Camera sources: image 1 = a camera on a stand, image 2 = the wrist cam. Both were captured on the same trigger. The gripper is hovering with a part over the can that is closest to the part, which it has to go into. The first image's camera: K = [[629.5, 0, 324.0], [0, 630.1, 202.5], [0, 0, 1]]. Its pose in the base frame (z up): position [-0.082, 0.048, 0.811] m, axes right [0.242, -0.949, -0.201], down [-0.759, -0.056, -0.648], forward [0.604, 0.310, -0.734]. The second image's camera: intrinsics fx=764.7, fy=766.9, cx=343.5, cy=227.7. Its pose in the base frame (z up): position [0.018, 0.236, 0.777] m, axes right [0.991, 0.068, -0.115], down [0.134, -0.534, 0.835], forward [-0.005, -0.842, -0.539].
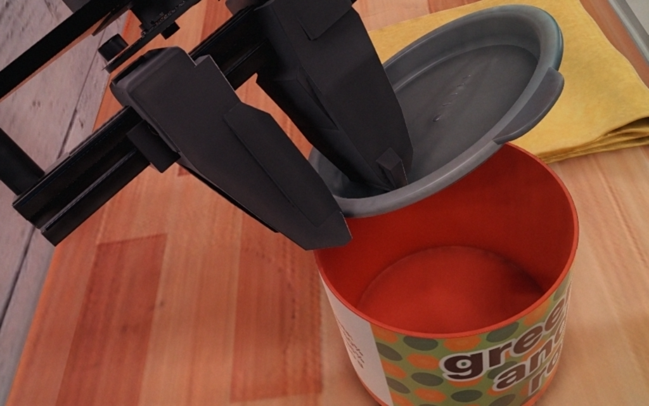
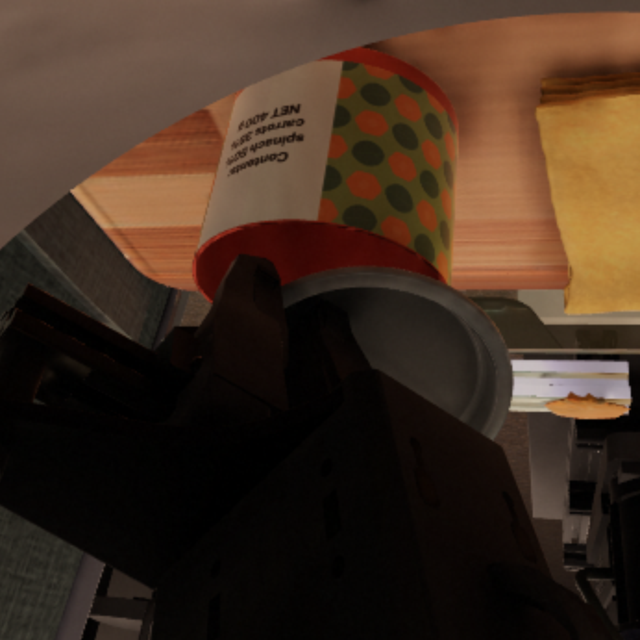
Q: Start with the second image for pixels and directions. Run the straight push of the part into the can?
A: Not yet. Tilt the part's back end 5 deg left and 28 deg farther from the camera, pivoting on its leading end. Shift the part 12.7 mm left and 1.5 mm farther from the camera. Then push it straight in.
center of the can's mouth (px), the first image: x=439, y=221
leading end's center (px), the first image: x=433, y=122
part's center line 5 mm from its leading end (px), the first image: x=422, y=107
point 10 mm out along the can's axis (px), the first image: x=436, y=194
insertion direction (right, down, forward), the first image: [0.20, 0.65, 0.73]
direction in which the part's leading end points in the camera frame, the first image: [0.60, 0.66, 0.46]
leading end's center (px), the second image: x=363, y=376
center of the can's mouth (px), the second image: x=320, y=293
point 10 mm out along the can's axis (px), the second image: x=314, y=330
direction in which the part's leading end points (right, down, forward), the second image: [0.00, -0.50, 0.87]
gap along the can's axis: 20.6 mm
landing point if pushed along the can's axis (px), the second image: x=371, y=296
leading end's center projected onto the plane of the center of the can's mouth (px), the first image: x=439, y=182
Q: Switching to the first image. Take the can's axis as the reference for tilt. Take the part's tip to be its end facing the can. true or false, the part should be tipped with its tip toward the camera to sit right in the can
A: false
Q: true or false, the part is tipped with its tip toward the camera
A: true
